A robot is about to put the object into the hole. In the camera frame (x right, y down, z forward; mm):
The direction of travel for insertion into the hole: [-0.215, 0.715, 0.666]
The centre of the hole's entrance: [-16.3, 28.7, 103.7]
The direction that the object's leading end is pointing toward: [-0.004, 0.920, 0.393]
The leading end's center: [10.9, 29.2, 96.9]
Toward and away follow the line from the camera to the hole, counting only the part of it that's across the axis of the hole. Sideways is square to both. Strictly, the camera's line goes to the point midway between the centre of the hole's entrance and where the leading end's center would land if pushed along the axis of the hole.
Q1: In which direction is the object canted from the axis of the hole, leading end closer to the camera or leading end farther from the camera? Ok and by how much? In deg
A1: 16° closer
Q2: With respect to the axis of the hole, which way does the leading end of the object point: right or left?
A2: Right
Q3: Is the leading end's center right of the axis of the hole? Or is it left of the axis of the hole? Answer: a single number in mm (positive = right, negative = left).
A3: 26.0
